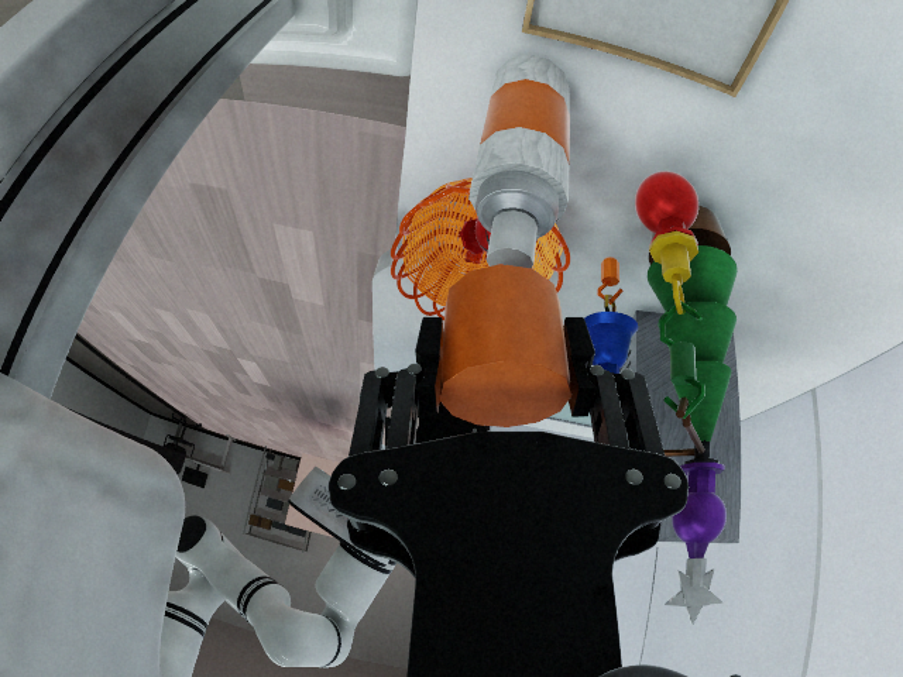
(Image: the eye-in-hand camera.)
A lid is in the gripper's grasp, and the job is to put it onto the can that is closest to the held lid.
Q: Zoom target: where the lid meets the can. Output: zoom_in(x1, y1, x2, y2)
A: zoom_in(360, 220, 640, 500)
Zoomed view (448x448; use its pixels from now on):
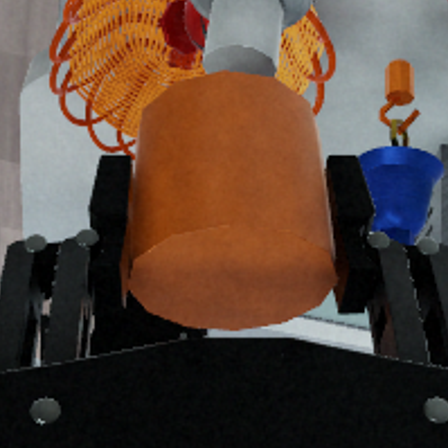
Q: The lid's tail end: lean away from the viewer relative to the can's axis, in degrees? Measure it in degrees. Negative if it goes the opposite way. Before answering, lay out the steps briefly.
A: If it were straight, the lid would be seen about 60° from end-on
It's seen about 49° from end-on
Its tail end leans 60 - 49 = 11° toward the viewer, so its leading end points away from the viewer
Final answer: -11
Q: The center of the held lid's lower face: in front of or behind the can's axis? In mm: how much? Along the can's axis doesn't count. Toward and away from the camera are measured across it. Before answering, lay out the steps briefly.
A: Leading end at (227, 136), can at (239, 68)
Gap along the axis ≈ 17.4 mm
Pushed straight on, it lands at (236, 76)
Its miss has a component of 8.3 px away from the viewer
Scale that way ≈ 2.36 px/mm
Offset = 8.3 / 2.36 = 3.5 mm
Final answer: Behind, 3.5 mm
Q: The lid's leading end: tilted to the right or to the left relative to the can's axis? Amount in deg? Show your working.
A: Leading end at (227, 136)
30 mm back along its center line: (231, 244)
If it were straight, that would be at (210, 254)
The difference has a component of 19.3 px to the right
At about 4.68 px/mm, that's 19.3 / 4.68 = 4.1 mm
Its tail end leans asin(4.1 / 30) = 8° that way, so its leading end points to the left
Final answer: Left, 8°
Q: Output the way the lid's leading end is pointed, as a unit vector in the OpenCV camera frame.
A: [0.04, -0.80, 0.60]
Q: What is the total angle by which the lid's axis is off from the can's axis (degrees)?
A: 14°
